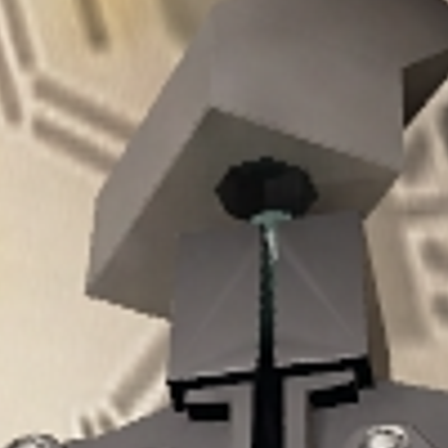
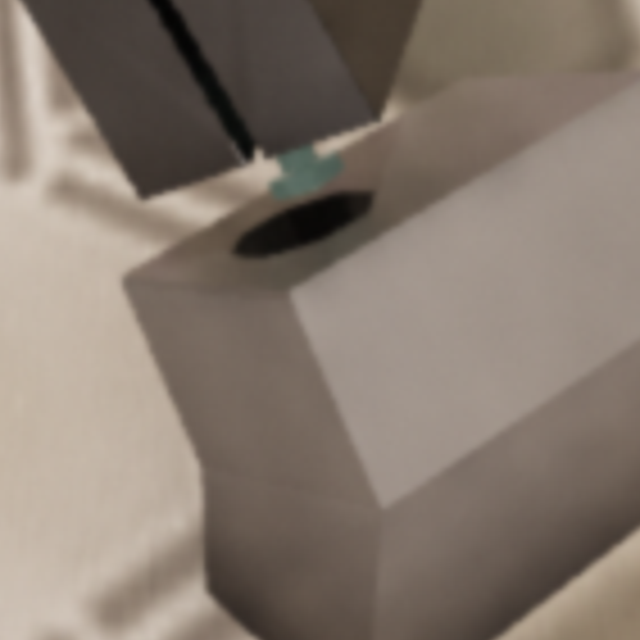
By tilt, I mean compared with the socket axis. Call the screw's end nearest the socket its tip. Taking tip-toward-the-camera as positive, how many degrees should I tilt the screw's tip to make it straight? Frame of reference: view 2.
-8 degrees
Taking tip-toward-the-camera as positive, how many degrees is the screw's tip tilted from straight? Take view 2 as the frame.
8 degrees
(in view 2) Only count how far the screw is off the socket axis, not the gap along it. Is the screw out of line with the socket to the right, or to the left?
right
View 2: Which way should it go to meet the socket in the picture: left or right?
Left
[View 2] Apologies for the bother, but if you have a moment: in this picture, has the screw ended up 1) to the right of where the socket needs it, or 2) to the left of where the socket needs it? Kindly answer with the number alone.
1
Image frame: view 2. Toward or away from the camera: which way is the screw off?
Away from the camera
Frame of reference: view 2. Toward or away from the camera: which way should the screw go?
Toward the camera
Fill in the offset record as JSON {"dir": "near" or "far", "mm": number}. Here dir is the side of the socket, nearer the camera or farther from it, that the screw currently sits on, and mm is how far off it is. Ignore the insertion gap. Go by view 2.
{"dir": "far", "mm": 2.7}
